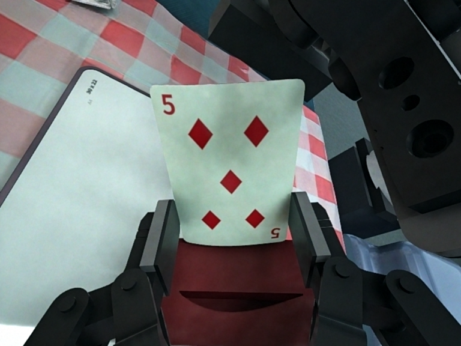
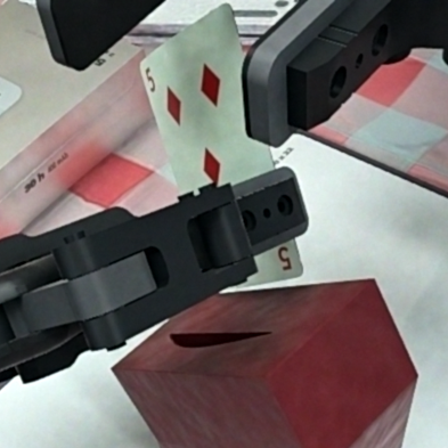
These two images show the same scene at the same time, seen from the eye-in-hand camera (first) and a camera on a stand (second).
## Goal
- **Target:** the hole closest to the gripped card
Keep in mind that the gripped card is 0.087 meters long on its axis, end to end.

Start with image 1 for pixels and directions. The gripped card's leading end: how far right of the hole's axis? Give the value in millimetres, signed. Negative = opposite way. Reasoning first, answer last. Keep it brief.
Leading end at x=234, y=243, hole at x=240, y=302
Gap along the axis ≈ 3.9 mm
Pushed straight in, it lands at x=234, y=246
Its miss has a component of 5.9 px left
Scale that way ≈ 1.92 px/mm
Offset = 5.9 / 1.92 = 3.1 mm
=> -3.1
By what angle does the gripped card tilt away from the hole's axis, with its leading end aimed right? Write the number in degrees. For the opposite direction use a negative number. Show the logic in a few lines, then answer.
Leading end at x=234, y=243
50 mm back along its center line: x=230, y=168
If it were straight, that would be at x=233, y=190
The difference has a component of 3.4 px left
At about 2.41 px/mm, that's 3.4 / 2.41 = 1.4 mm
Its tail end leans asin(1.4 / 50) = 2° that way, so its leading end points right
=> 2
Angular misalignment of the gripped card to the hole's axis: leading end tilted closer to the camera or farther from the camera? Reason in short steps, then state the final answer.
If it were straight, the gripped card would be seen about 24° from end-on
It's seen about 39° from end-on
Its tail end leans 39 - 24 = 15° farther from the camera, so its leading end points closer to the camera
=> Closer
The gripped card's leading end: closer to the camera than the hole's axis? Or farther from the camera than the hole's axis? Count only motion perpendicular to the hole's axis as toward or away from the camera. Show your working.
Image 1: leading end at x=234, y=243, hole at x=240, y=302
Image 2: leading end at x=250, y=285, hole at x=207, y=340
Let g be the gap along the axis, d the offset away from image 1's camera, and s the offset to the right in image 1
s ≈ -3.1 mm
In image 1 it looks 28.5 mm out along the axis: 0.22 g + 0.97 d + 0.05 s = 28.5
In image 2 it looks 9.2 mm out along the axis: 0.94 g + 0.16 d - 0.29 s = 9.2
Solving: g = 4.0 mm, d = 28.6 mm
=> Farther
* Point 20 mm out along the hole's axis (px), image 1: x=240, y=290
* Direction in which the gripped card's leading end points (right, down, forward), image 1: [0.04, 0.81, 0.59]
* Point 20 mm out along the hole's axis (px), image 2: x=179, y=292
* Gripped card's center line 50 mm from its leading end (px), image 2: x=209, y=146
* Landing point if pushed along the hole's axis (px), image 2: x=255, y=294
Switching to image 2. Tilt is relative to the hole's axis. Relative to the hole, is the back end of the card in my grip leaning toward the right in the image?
Yes
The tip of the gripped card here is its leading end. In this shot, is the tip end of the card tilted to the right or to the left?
It's tilted to the left.
